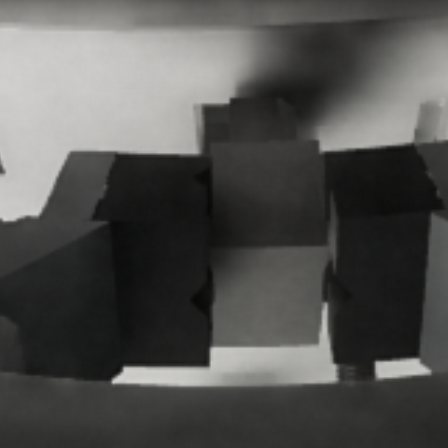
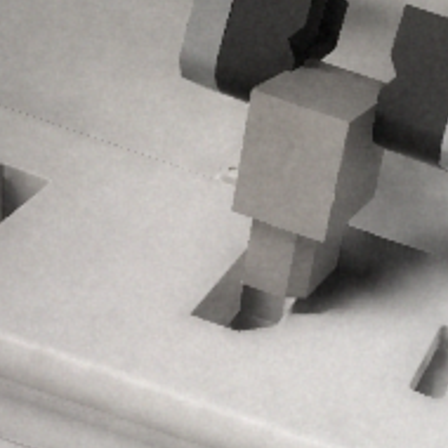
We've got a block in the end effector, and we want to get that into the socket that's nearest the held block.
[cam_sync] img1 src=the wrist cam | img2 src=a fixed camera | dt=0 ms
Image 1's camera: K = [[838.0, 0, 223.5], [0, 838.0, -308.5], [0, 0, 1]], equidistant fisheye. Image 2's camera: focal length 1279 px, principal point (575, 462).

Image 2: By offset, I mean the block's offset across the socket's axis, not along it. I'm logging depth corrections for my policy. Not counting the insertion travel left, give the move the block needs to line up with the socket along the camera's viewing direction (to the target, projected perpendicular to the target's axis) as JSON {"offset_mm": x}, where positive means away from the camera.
{"offset_mm": -2.7}

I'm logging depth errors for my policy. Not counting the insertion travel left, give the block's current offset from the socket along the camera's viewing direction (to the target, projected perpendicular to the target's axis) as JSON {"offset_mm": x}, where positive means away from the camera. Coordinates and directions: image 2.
{"offset_mm": 2.7}

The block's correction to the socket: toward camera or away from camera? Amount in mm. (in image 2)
Toward camera, 2.7 mm.

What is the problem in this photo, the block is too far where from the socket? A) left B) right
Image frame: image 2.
B

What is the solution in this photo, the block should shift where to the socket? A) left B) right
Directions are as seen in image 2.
A

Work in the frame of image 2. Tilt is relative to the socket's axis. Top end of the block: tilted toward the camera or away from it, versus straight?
Away

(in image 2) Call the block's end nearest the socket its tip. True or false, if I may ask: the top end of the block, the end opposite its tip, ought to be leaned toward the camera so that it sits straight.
True

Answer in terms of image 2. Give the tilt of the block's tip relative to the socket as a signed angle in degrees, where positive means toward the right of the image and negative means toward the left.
-2°

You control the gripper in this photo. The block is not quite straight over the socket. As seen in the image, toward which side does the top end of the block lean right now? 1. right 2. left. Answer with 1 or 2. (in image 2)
1
